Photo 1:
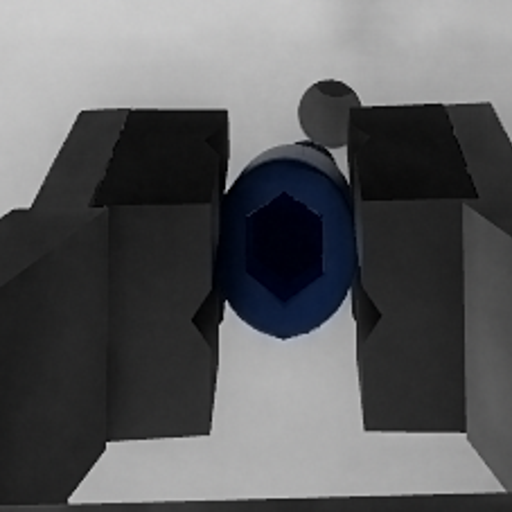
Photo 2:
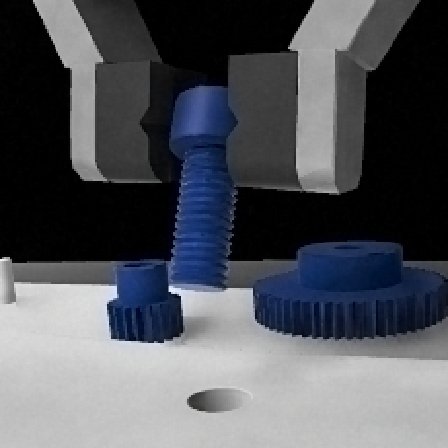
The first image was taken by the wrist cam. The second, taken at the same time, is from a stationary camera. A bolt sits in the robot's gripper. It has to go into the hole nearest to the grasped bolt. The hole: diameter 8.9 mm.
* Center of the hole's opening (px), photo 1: (330, 114)
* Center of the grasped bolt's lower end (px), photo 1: (306, 180)
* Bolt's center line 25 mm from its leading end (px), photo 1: (287, 236)
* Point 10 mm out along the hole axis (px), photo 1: (326, 155)
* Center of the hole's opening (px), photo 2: (219, 398)
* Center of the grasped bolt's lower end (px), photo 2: (197, 288)
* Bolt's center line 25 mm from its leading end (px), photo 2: (216, 121)
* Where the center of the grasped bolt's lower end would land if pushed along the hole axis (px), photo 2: (207, 395)
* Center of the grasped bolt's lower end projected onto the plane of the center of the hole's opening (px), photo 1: (316, 110)
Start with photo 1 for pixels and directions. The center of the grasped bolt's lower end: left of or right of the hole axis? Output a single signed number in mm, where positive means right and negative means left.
-2
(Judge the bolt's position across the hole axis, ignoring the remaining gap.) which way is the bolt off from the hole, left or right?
left
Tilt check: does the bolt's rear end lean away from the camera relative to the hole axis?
No
